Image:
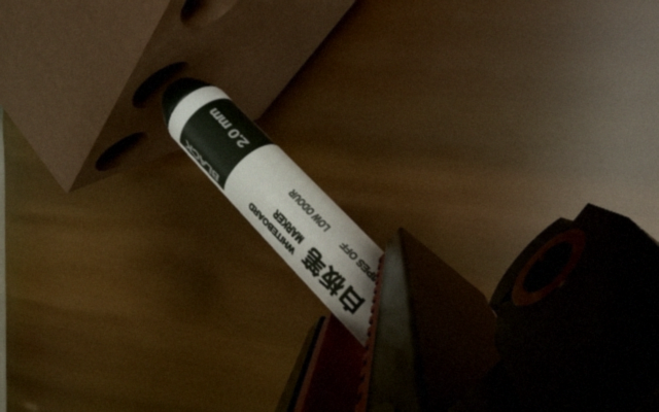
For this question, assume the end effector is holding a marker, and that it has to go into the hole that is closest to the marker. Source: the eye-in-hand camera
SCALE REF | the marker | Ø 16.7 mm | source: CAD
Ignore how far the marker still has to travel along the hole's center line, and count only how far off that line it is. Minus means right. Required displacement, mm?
2 mm
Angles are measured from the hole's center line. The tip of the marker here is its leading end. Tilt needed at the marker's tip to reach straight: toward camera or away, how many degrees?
Toward, 16°
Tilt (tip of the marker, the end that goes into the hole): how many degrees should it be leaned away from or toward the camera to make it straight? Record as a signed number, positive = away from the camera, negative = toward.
-16°
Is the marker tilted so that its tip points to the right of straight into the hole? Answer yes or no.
no
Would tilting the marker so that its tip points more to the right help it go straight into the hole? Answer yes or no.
yes
